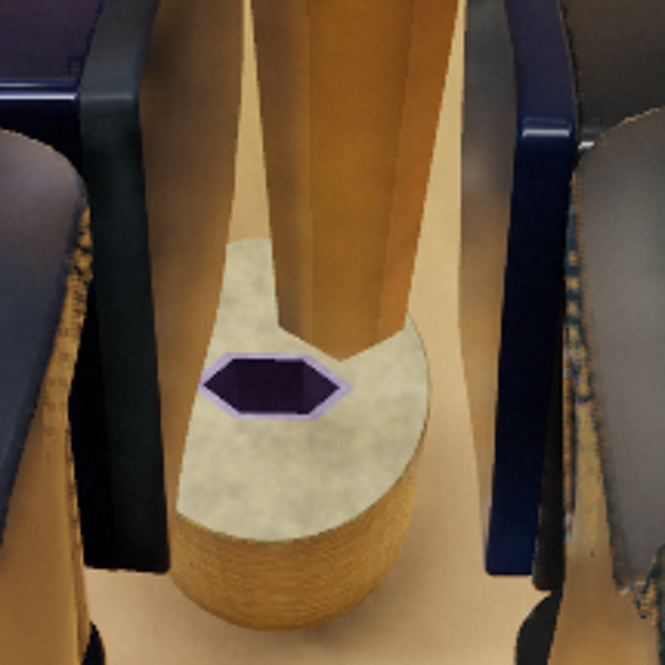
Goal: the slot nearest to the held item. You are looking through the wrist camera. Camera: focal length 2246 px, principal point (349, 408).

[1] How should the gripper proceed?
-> Tilt the held item's top 5.6 degrees to the far side, pivoting on its leading end. Shift the held item 7.3 mm left. Then guide it straight in.

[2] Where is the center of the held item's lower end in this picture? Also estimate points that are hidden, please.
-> (339, 359)

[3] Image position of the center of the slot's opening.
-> (271, 386)

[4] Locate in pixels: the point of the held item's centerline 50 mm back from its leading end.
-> (344, 237)

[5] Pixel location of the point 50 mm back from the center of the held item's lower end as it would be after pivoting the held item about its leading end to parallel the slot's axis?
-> (347, 181)

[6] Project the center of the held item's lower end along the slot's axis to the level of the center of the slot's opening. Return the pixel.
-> (338, 389)

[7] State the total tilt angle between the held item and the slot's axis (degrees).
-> 5.6 degrees
